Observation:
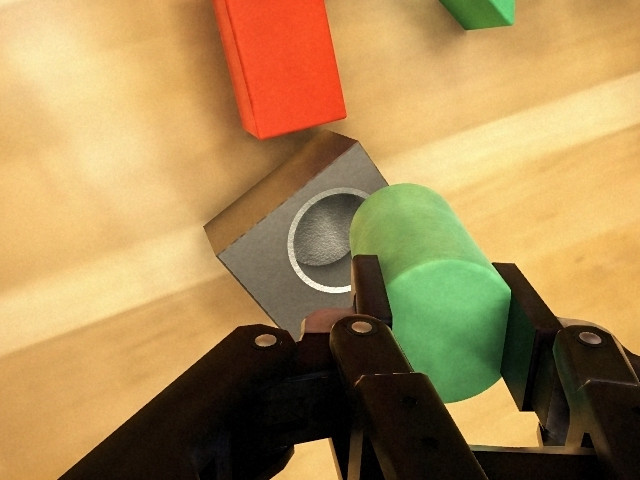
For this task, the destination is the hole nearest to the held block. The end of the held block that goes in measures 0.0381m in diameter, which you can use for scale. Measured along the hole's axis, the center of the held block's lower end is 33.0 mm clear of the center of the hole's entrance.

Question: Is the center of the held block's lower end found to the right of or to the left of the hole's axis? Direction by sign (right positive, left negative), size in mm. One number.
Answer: 12
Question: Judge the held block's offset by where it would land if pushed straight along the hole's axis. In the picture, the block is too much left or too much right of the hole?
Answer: Too much right
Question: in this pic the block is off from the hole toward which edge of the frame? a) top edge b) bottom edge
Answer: a
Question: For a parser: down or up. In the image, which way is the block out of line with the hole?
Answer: up
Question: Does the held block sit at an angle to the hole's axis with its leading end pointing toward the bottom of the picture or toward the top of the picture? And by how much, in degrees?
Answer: up, 4°
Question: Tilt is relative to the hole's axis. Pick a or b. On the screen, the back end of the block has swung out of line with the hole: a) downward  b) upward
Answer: a
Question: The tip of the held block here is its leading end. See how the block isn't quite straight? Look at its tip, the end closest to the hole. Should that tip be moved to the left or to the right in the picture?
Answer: Left
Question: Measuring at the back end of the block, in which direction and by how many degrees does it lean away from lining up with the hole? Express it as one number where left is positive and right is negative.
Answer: +16°
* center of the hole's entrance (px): (340, 241)
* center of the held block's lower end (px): (403, 235)
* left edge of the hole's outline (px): (293, 245)
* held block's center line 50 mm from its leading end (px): (426, 294)
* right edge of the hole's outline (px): (386, 237)
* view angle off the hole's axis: 24°
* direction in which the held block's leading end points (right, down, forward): [0.00, -0.33, 0.94]
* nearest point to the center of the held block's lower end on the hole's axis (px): (369, 266)
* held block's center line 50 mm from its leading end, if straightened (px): (474, 281)
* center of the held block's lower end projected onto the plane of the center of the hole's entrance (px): (370, 213)
